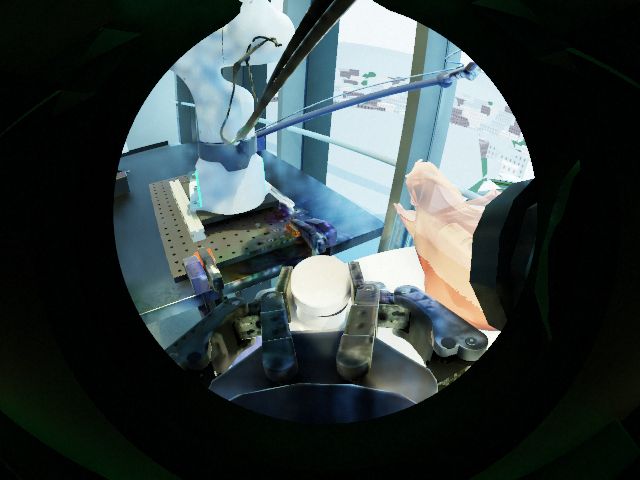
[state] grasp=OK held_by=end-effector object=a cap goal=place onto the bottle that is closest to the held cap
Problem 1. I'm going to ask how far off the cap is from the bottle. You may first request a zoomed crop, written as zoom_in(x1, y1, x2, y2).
zoom_in(260, 240, 360, 340)
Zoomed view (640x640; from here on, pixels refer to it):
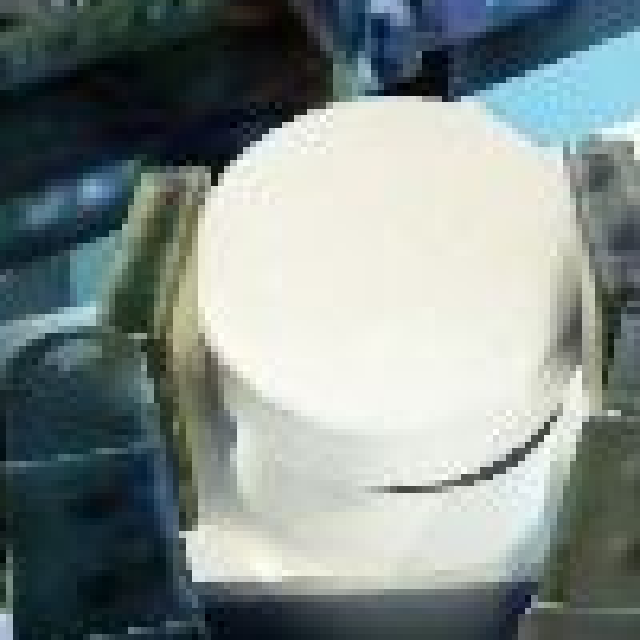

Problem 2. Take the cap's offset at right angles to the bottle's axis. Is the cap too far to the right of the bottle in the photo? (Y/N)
N

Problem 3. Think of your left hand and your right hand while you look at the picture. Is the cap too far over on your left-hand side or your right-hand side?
It's too far over on the left-hand side.

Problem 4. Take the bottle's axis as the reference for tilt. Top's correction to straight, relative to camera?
15° away from the camera.

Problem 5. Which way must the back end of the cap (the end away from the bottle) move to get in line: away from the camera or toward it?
Away from the camera
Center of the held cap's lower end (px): (393, 316)
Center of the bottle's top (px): (403, 367)
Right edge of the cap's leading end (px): (587, 326)
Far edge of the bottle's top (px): (416, 257)
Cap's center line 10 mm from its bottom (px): (387, 264)
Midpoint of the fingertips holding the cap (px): (392, 234)
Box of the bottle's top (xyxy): [238, 257, 564, 493]
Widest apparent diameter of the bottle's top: 325 px
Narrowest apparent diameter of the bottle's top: 232 px
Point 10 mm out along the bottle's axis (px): (411, 300)
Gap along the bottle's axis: 8 mm
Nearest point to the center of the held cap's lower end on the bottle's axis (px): (409, 318)
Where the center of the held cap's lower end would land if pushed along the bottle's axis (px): (387, 366)
